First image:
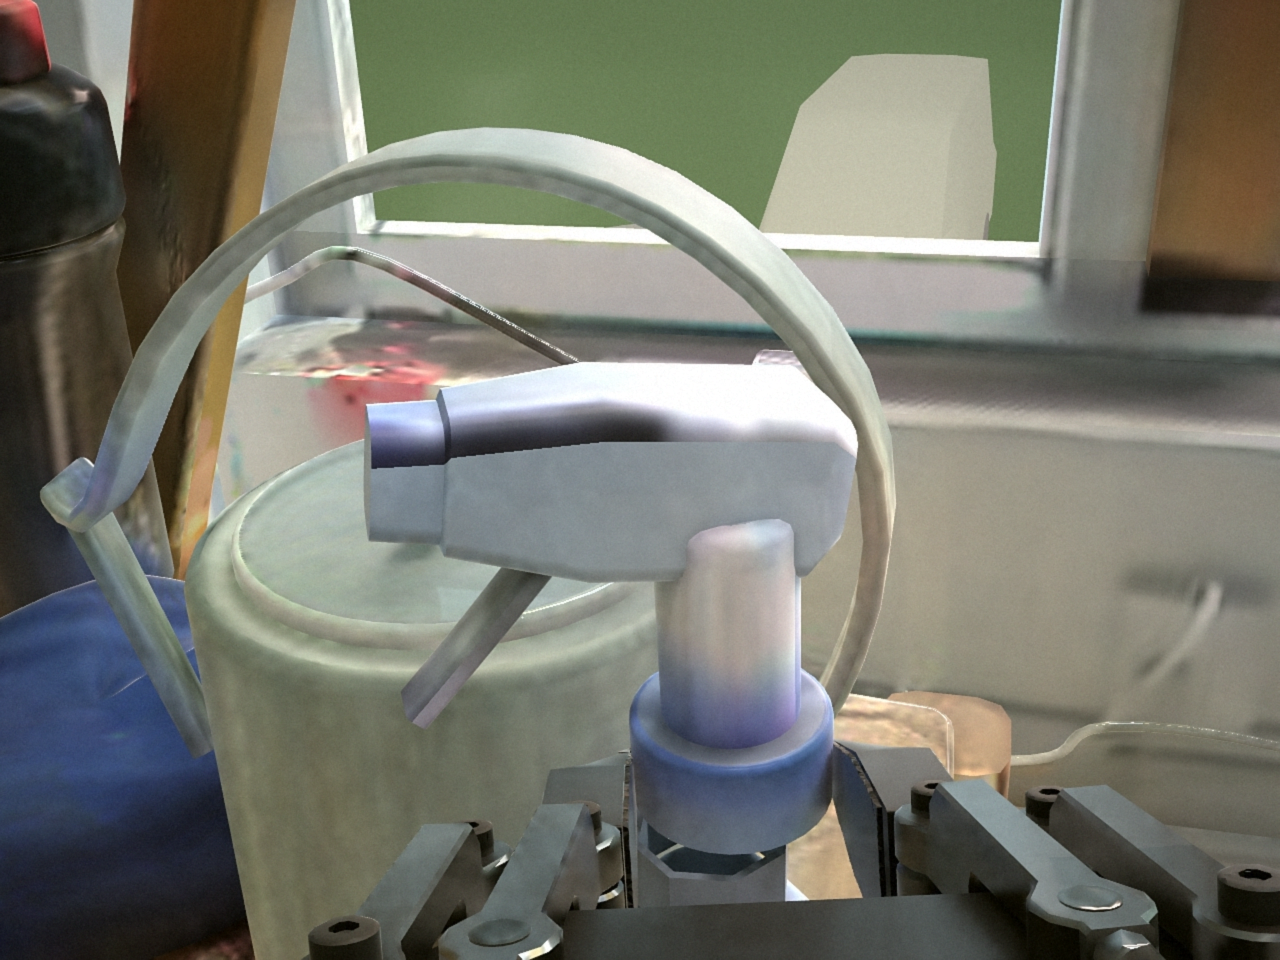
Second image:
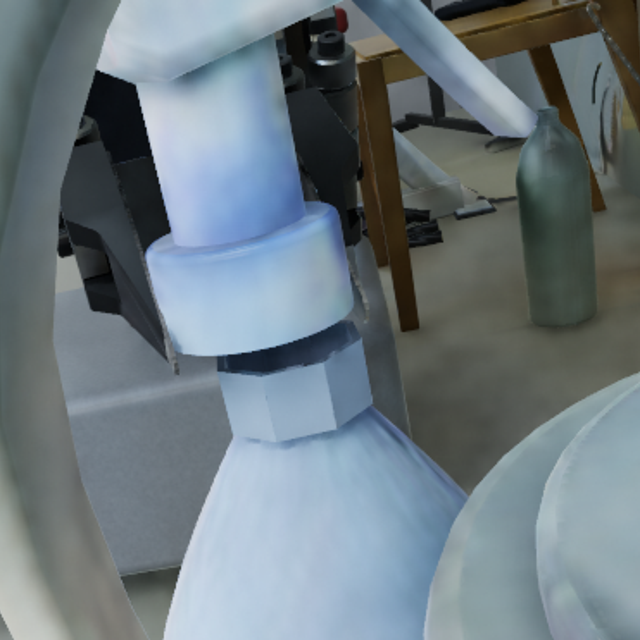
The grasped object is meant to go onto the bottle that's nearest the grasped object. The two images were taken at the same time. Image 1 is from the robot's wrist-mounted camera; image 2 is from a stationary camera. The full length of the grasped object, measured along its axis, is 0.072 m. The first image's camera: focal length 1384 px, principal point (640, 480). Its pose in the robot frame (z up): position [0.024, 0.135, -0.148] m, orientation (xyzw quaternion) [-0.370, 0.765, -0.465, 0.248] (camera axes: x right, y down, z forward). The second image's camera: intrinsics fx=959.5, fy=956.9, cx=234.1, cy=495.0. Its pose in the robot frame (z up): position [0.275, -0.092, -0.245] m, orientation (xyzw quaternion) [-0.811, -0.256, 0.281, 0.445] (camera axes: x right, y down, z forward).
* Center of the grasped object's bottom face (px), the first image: (732, 785)
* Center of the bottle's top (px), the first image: (710, 826)
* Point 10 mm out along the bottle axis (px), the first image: (709, 777)
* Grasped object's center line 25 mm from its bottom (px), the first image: (729, 657)
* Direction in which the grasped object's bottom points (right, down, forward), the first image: [0.05, 0.89, 0.45]
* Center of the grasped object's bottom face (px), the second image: (259, 320)
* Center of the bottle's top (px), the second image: (286, 345)
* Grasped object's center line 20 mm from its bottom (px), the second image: (234, 201)
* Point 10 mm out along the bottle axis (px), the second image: (274, 291)
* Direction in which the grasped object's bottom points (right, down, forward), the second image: [0.21, 0.88, 0.43]
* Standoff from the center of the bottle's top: 6.4 mm
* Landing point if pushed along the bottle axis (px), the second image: (267, 355)
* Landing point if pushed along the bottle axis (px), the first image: (732, 816)
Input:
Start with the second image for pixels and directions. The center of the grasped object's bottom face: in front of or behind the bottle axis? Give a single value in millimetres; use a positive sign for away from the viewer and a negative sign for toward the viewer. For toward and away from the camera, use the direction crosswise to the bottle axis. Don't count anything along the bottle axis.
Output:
-2.7
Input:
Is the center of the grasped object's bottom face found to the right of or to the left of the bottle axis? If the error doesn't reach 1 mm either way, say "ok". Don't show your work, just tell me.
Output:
Left
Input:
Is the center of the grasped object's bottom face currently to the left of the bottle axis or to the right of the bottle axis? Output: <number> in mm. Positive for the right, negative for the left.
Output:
-3.5
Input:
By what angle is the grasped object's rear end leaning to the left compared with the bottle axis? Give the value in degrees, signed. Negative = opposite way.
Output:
-1
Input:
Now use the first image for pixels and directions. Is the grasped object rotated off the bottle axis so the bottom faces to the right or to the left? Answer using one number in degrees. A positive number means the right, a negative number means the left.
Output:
1
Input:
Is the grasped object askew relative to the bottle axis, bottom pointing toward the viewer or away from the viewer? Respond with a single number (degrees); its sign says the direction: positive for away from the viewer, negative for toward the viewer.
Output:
1
